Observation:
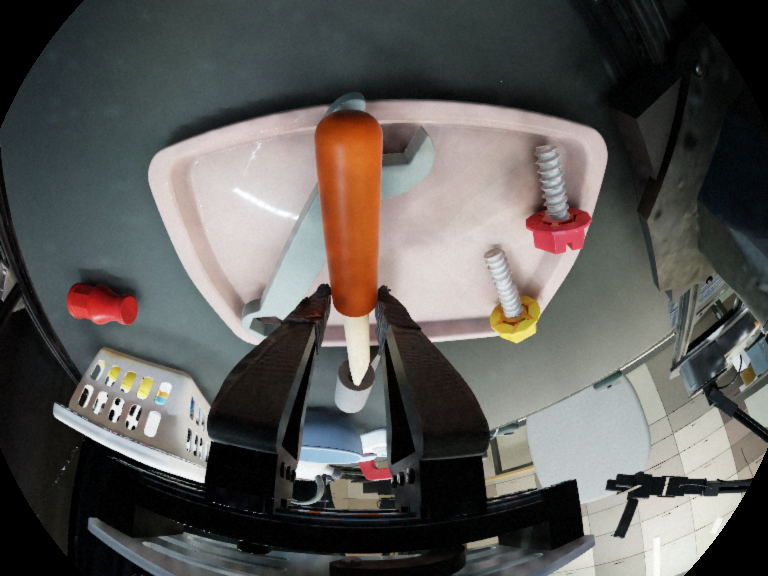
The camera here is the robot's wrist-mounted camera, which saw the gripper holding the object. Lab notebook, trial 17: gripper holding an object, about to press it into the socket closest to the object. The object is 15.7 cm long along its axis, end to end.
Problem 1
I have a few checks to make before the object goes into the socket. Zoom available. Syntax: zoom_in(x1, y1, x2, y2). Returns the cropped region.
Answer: zoom_in(290, 340, 390, 440)
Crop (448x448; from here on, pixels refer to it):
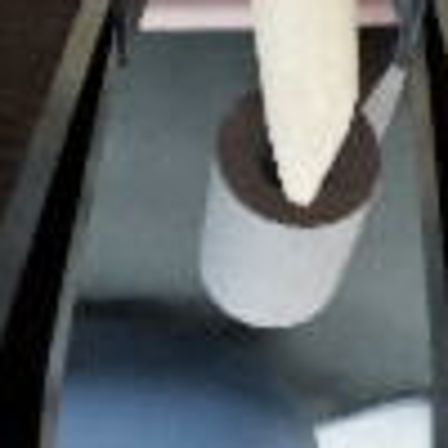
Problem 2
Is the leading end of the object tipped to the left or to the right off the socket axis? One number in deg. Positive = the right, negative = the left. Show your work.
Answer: Leading end at (316, 167)
30 mm back along its center line: (308, 67)
If it were straight, that would be at (346, 67)
The difference has a component of 36.7 px to the left
At about 7.85 px/mm, that's 36.7 / 7.85 = 4.7 mm
Its tail end leans asin(4.7 / 30) = 9° that way, so its leading end points to the right
Answer: 9
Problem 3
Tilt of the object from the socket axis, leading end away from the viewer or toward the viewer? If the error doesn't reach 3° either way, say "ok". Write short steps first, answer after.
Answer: If it were straight, the object would be seen about 27° from end-on
It's seen about 25° from end-on
Its tail end leans 27 - 25 = 2° toward the viewer, so its leading end points away from the viewer
Answer: ok
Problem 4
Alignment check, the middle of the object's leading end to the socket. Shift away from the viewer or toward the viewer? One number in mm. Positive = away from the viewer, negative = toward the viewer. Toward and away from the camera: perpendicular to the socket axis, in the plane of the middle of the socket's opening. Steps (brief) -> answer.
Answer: Leading end at (316, 167), socket at (299, 152)
Gap along the axis ≈ 3.3 mm
Pushed straight in, it lands at (313, 176)
Its miss has a component of 18.8 px toward the viewer
Scale that way ≈ 5.87 px/mm
Offset = 18.8 / 5.87 = 3.2 mm
Answer: 3.2
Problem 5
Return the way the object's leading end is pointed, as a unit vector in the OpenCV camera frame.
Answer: [-0.04, 0.68, 0.73]
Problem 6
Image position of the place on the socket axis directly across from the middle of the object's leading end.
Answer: (302, 143)
